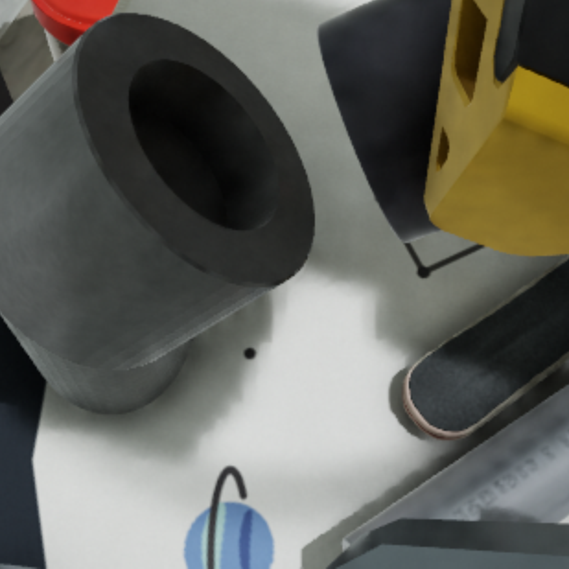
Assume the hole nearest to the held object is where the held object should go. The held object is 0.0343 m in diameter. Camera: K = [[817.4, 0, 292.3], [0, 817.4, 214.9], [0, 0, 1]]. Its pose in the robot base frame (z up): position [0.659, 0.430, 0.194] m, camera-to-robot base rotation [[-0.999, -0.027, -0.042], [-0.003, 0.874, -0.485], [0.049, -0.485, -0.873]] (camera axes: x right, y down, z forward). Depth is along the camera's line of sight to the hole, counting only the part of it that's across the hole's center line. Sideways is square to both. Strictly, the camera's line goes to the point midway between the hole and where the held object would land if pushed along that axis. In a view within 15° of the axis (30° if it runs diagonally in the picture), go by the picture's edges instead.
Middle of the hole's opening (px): (209, 143)
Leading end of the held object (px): (362, 134)
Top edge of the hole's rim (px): (149, 61)
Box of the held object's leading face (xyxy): [315, 24, 405, 244]
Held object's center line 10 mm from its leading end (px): (426, 108)
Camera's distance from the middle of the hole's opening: 15.9 cm
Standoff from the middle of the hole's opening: 37.0 mm
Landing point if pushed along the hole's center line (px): (196, 248)
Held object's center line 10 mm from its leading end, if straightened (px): (416, 97)

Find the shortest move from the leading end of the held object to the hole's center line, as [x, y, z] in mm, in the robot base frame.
[-0.5, -26.0, -6.5]

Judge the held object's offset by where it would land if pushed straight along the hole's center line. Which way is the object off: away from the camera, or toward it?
toward

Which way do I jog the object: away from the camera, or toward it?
away

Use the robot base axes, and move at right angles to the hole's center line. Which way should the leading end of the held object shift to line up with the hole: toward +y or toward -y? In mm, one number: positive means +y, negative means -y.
-26.0

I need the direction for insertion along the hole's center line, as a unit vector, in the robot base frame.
[0.68, 0.17, -0.71]

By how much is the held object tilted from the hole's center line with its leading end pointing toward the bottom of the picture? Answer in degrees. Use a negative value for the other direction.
-14

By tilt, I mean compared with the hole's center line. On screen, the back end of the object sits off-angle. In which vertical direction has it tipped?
Down

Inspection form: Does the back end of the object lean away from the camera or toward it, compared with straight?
The back end leans 17° away from the camera.

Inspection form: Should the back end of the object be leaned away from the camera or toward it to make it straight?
The back end should be leaned 17° toward the camera.
